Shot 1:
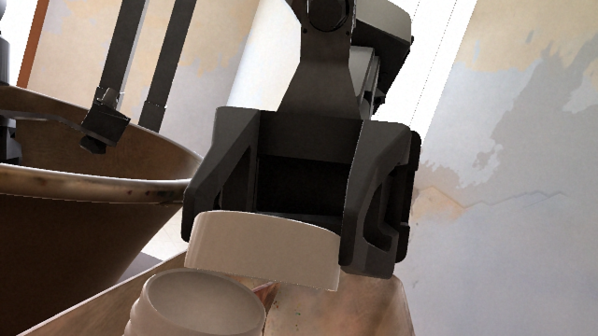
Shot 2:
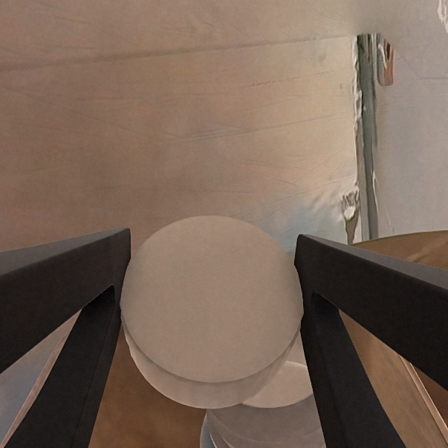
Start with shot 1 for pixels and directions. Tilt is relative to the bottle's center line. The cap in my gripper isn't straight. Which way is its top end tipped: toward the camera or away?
Away from the camera.
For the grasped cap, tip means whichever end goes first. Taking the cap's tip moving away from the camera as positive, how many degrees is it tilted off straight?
-25°
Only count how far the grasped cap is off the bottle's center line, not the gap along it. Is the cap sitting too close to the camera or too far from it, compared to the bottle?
Too close
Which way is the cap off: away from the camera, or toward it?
toward
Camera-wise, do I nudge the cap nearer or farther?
farther
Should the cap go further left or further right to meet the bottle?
left
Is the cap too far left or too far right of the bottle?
right
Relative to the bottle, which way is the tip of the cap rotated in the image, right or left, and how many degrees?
Right, 8 degrees
